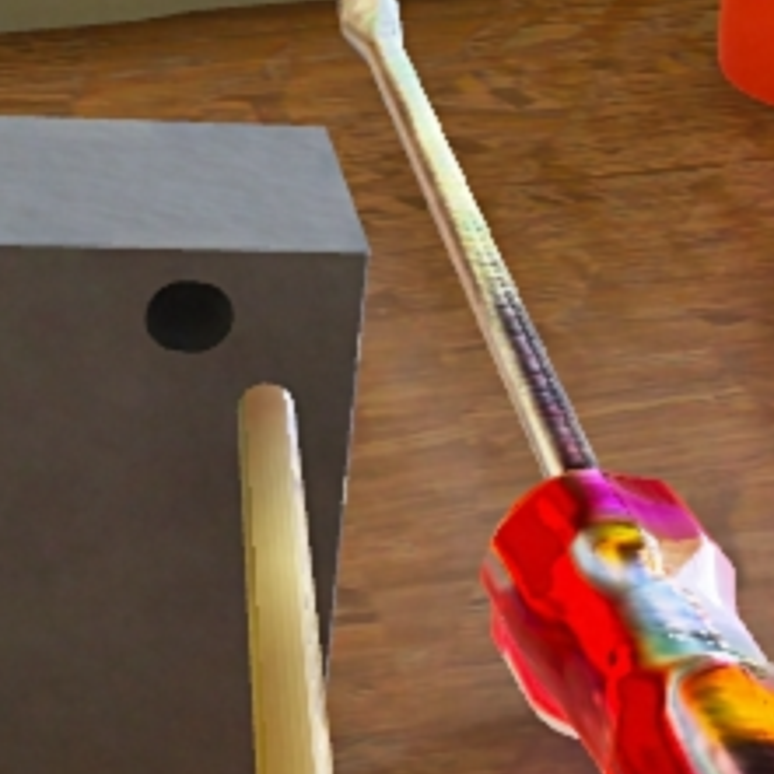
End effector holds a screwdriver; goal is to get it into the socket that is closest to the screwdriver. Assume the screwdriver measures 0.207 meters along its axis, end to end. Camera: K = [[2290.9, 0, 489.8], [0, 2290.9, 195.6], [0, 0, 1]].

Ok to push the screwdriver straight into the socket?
Not yet. Tilt the screwdriver's tail end 6° to the right and 5° further from the camera, pivoting on its leading end. Move the screwdriver 4.8 mm to the left and 1.9 mm further from the camera. Then guide it straight in.
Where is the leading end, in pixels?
[266, 407]
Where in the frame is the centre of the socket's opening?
[189, 317]
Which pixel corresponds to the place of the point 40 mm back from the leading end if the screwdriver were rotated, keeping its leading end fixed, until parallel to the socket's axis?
[332, 698]
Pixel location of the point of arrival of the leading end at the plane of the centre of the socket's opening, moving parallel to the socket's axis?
[238, 287]
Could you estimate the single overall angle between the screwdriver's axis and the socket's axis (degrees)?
8°
